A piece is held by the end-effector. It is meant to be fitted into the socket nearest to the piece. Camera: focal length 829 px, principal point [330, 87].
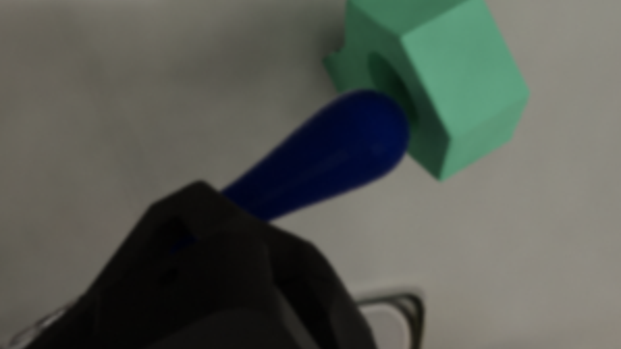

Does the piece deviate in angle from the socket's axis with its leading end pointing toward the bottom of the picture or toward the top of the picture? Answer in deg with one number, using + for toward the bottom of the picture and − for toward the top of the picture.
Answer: -1

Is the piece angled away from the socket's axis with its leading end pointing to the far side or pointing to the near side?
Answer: near side

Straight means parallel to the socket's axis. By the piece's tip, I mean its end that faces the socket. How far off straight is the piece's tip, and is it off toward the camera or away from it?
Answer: 13°, toward the camera

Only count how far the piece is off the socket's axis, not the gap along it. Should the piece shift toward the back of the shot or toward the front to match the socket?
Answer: Toward the back

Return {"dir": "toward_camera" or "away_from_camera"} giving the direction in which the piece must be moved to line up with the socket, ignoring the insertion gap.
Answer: {"dir": "away_from_camera"}

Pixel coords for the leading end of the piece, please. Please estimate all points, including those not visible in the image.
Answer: [403, 110]

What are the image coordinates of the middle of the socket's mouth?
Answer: [392, 92]

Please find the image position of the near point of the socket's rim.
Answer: [405, 84]

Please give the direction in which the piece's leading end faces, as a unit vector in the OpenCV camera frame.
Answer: [0.86, -0.51, 0.03]

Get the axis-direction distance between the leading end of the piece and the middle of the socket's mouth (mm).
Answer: 3

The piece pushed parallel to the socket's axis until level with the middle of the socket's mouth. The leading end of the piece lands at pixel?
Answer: [415, 103]
